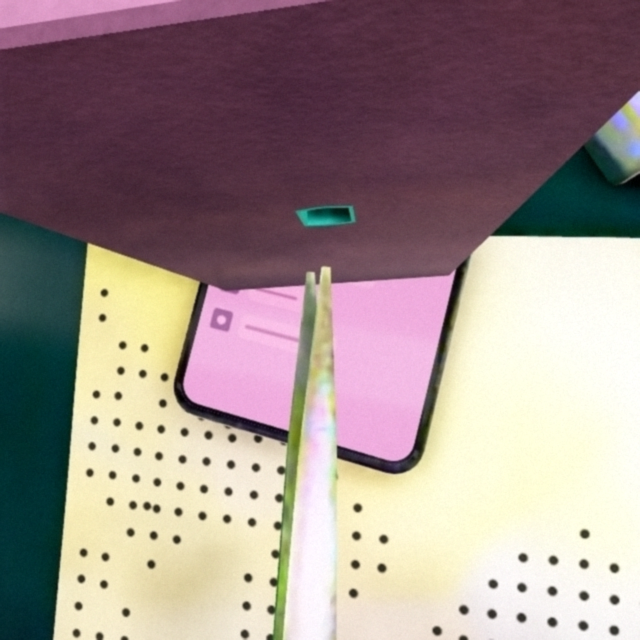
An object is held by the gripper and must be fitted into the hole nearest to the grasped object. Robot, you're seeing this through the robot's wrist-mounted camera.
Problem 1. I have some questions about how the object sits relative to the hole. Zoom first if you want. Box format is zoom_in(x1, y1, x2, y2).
zoom_in(190, 140, 490, 440)
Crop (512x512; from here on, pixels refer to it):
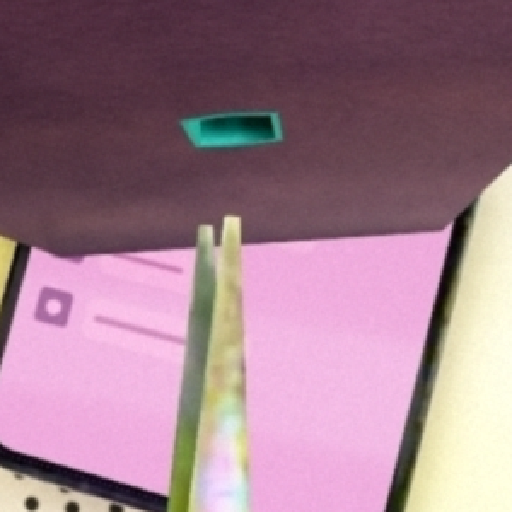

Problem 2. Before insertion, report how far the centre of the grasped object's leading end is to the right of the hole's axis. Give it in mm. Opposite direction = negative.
-1.7

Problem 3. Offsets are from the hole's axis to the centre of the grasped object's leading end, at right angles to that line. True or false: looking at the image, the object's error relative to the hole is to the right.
False

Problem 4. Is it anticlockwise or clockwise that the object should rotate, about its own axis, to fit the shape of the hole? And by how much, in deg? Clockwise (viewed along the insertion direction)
Anticlockwise, 34.6 degrees

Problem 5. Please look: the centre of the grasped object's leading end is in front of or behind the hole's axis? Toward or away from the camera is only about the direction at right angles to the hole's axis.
Behind

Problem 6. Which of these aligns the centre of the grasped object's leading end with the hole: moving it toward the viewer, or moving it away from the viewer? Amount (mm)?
Toward, 10.0 mm

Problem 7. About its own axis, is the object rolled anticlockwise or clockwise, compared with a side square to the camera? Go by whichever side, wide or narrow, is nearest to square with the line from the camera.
Clockwise

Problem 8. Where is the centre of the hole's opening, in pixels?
(233,130)

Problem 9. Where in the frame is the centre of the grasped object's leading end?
(218,220)

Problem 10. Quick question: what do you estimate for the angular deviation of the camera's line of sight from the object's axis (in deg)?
79.7 degrees

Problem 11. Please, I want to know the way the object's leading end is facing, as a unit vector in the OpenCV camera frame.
[0.04, -1.00, 0.07]

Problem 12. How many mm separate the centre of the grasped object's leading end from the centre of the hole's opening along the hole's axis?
5.6 mm

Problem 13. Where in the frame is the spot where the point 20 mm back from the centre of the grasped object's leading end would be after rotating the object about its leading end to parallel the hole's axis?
(230,433)

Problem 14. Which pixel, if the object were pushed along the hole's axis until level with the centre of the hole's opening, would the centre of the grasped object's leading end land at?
(215,162)
